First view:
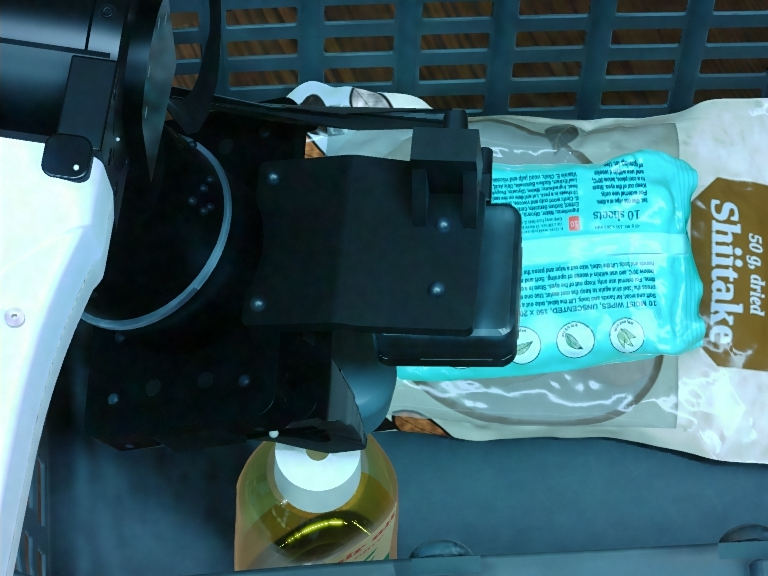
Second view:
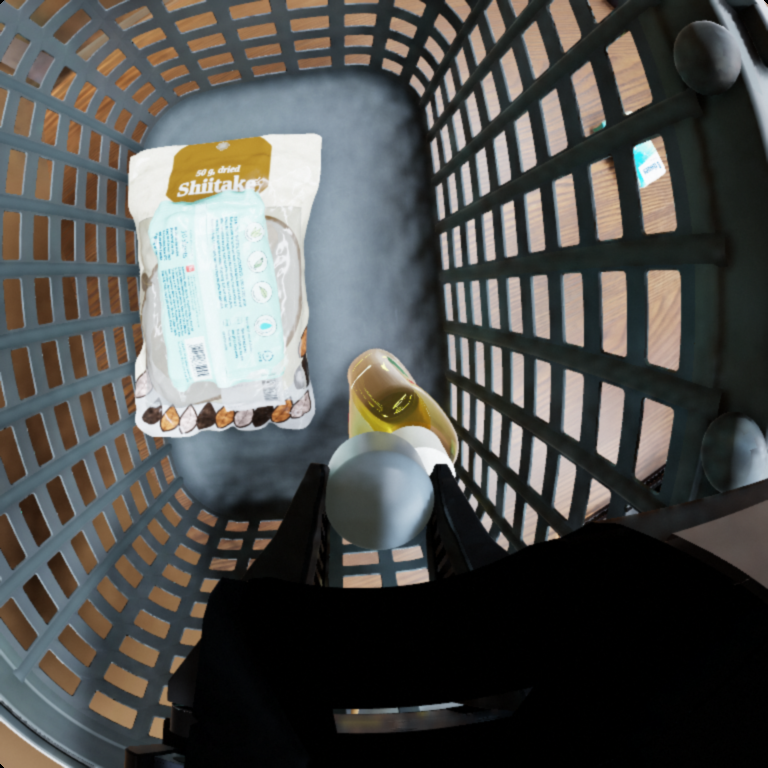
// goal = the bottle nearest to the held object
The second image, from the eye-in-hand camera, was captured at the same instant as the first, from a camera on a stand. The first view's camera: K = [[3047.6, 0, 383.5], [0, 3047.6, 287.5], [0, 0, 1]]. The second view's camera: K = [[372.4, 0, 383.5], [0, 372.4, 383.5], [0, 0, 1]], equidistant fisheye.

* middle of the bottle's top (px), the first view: (317, 448)
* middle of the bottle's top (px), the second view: (420, 481)
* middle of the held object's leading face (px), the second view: (375, 477)
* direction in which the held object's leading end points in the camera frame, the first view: [-0.11, 0.37, 0.92]
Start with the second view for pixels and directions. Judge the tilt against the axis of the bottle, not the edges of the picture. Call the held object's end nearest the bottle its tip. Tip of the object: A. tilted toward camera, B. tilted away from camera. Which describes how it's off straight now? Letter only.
B
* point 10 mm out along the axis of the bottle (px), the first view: (318, 438)
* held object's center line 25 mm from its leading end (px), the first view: (347, 365)
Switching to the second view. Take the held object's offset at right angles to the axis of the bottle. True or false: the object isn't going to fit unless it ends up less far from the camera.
False
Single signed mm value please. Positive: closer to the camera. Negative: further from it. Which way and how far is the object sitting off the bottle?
10.2
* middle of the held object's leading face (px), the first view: (339, 392)
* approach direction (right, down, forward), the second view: [-0.08, -0.23, 0.97]
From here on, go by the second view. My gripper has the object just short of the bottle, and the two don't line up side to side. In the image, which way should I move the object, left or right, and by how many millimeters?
Right, 15.2 mm
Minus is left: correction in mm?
15.2 mm
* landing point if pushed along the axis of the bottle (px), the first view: (339, 399)
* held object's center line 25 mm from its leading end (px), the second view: (381, 510)
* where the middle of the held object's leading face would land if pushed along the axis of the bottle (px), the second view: (374, 468)
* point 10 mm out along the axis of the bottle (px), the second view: (425, 495)
